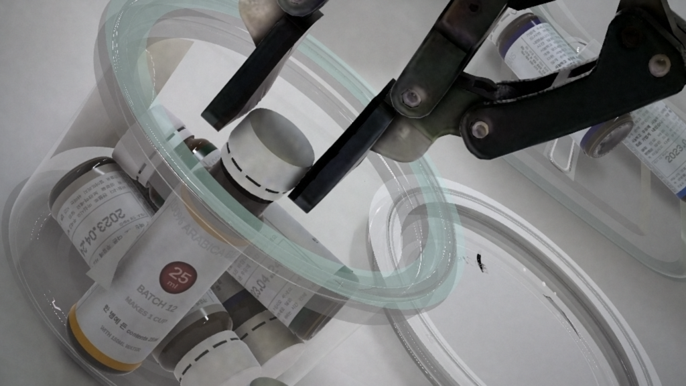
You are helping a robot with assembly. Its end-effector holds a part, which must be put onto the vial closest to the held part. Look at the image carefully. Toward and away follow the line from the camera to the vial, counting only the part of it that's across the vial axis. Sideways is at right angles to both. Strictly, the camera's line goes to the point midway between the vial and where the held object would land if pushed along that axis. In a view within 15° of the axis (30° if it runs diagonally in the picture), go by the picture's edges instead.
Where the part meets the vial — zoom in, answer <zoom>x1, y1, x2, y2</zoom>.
<zoom>180, 120, 300, 240</zoom>
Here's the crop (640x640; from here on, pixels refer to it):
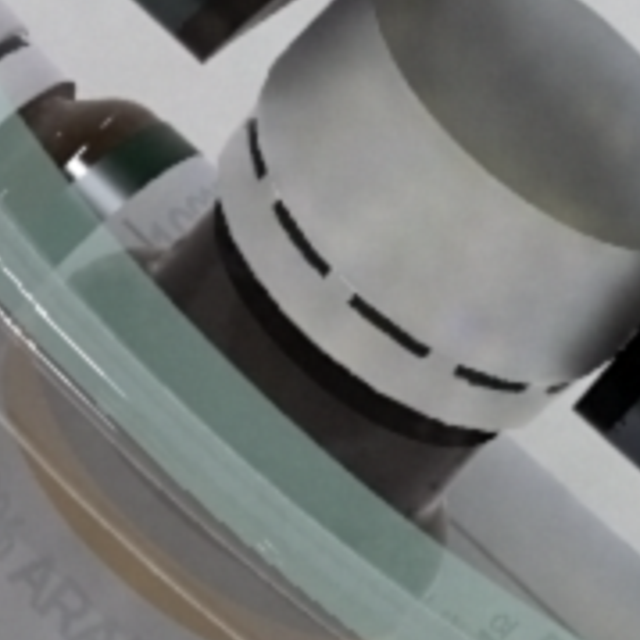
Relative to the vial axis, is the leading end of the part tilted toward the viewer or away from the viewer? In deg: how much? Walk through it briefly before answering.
Leading end at (386, 275)
10 mm back along its center line: (506, 139)
If it were straight, that would be at (507, 139)
The difference has a component of 0.5 px toward the viewer
At about 9.19 px/mm, that's 0.5 / 9.19 = 0.1 mm
Its top leans asin(0.1 / 10) = 1° that way, so its leading end points away from the viewer
Final answer: away, 1°
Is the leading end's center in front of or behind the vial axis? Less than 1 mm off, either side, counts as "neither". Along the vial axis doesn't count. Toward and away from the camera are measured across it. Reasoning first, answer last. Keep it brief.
Leading end at (386, 275), vial at (363, 308)
Gap along the axis ≈ 3.0 mm
Pushed straight on, it lands at (349, 316)
Its miss has a component of 15.3 px toward the viewer
Scale that way ≈ 9.43 px/mm
Offset = 15.3 / 9.43 = 1.6 mm
Final answer: in front
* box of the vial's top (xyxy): [212, 170, 512, 447]
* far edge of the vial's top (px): (420, 244)
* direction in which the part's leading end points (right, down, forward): [-0.60, 0.66, 0.45]
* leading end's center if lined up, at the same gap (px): (399, 267)
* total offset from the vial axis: 1.6 mm
